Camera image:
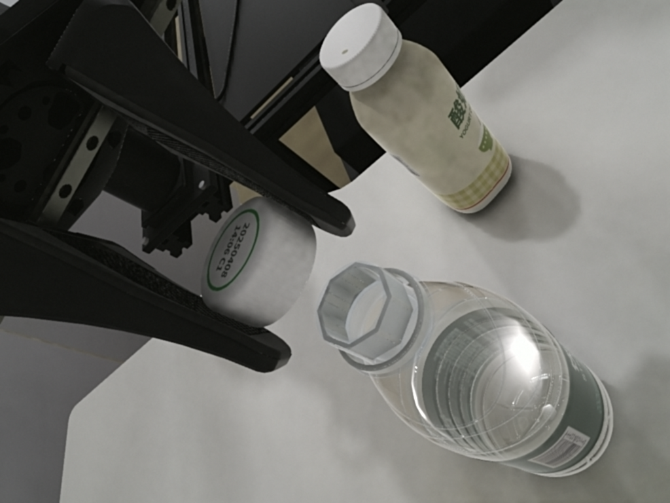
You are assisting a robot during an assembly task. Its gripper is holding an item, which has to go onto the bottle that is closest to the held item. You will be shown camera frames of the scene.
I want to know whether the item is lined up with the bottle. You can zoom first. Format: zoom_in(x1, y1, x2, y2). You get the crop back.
zoom_in(200, 200, 430, 430)
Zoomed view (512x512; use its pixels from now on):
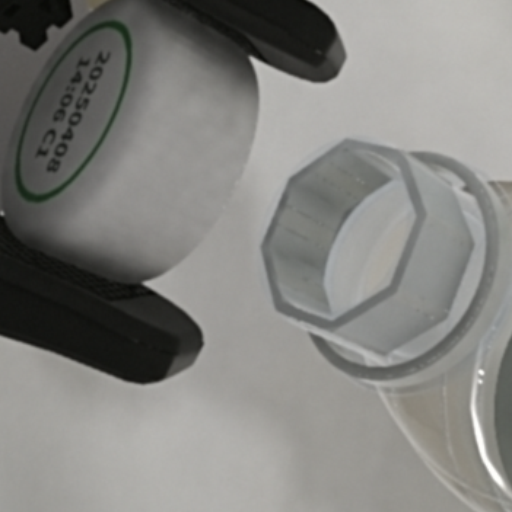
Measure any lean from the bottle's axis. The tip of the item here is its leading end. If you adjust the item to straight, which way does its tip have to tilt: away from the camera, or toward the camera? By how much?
Away from the camera, 9 degrees
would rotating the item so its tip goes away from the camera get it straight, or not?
yes
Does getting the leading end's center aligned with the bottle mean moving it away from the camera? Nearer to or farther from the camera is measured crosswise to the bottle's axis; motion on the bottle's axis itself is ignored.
no
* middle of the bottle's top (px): [334, 229]
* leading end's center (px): [173, 159]
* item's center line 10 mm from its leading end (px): [102, 124]
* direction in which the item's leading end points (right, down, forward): [0.72, 0.41, 0.55]
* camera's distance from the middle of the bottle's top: 13.4 cm
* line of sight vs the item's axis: 61°
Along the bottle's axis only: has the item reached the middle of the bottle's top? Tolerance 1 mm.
no
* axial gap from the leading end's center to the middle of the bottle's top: 0.019 m
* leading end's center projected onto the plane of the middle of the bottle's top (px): [278, 215]
